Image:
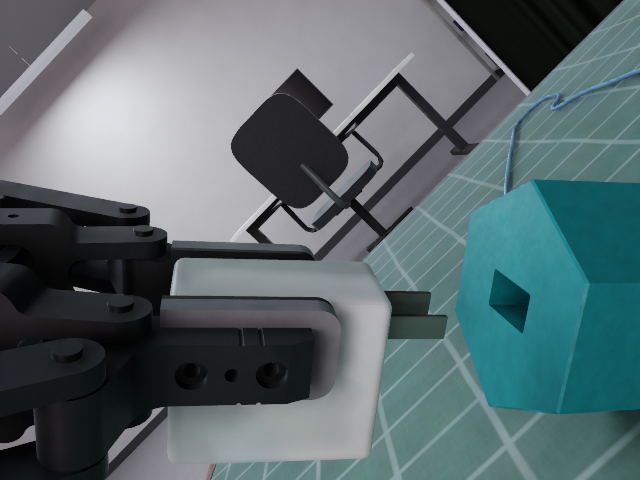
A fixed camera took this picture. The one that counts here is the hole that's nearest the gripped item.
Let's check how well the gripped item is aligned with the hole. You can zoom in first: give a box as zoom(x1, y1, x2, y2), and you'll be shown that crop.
zoom(280, 130, 630, 480)
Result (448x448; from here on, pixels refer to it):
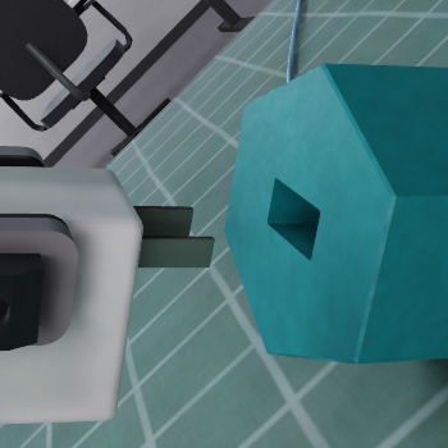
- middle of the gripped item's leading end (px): x=201, y=236
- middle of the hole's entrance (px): x=292, y=217
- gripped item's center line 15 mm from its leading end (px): x=127, y=235
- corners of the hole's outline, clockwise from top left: x=275, y=177, x=320, y=211, x=310, y=261, x=266, y=223
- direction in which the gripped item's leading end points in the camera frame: [0.98, 0.03, 0.17]
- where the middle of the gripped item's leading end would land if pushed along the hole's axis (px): x=309, y=233
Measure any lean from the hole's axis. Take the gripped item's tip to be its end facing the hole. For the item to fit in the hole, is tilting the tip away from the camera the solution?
Yes
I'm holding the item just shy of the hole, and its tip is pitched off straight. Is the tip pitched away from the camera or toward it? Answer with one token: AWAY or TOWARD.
TOWARD
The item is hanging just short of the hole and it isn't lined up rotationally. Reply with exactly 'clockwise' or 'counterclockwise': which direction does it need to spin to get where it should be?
counterclockwise
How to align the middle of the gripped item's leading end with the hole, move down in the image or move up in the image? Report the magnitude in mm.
3 mm up
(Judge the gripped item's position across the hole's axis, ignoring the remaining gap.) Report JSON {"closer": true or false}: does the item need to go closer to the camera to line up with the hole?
{"closer": false}
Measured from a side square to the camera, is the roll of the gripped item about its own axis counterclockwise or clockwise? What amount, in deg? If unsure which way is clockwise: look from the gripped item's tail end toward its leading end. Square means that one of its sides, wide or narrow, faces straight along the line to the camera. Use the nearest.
28.0° clockwise
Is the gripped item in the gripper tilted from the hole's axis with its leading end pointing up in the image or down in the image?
down
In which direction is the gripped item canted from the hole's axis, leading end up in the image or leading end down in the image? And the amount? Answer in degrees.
1.6° down
